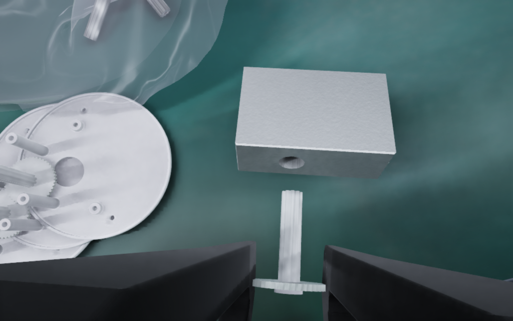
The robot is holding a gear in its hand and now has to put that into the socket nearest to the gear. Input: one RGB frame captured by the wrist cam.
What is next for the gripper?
Tilt the gear's tail end 12 degrees towards the camera, pivoting on its leading end. Move the gear 4.5 mm away from the camera. Then push it straight in.
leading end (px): (292, 192)
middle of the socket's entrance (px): (291, 162)
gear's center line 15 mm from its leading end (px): (290, 245)
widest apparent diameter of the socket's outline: 26 px
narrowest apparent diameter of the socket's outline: 12 px
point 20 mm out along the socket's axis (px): (289, 223)
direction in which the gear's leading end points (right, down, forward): [0.06, -0.96, 0.28]
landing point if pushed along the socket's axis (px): (293, 155)
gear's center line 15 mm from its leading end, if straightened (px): (290, 243)
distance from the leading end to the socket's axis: 4.5 mm
